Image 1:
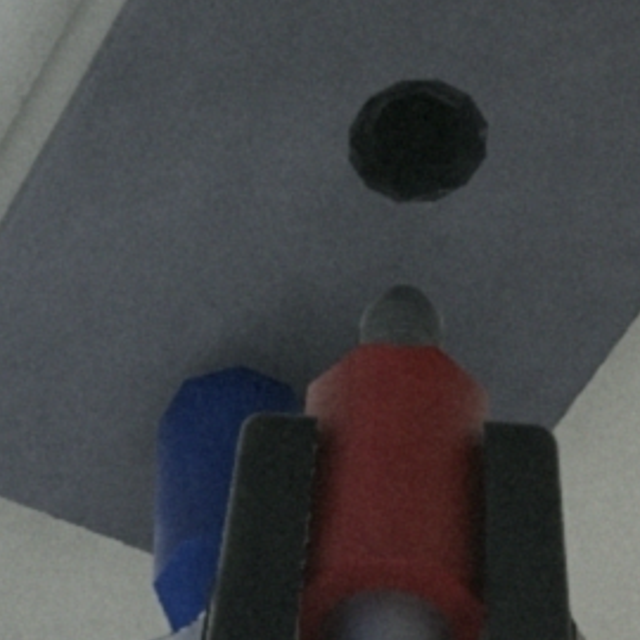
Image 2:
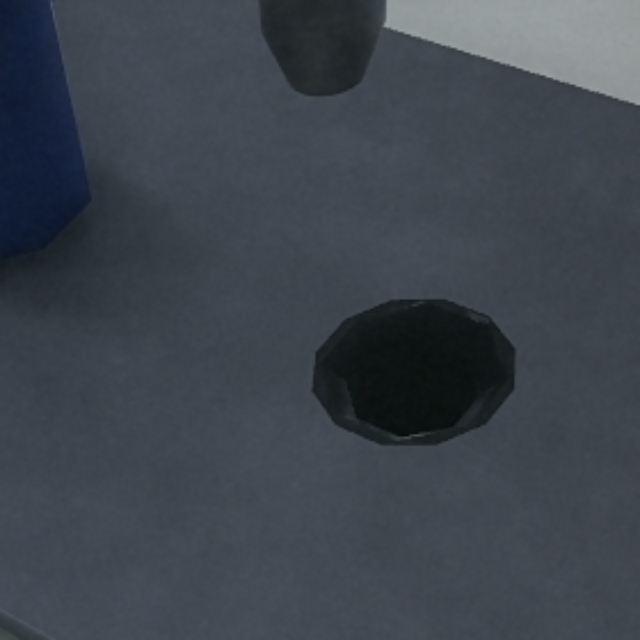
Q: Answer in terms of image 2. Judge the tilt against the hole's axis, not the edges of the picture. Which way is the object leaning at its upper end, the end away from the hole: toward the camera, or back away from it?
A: Back away from it
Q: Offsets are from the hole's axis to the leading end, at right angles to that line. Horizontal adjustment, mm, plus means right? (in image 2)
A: 5.4 mm
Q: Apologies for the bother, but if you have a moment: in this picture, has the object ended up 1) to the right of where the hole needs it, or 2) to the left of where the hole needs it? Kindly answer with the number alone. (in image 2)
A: 2
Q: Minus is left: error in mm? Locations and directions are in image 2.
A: -5.4 mm
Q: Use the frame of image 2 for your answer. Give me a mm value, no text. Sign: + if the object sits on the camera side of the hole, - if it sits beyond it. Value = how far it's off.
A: -4.2
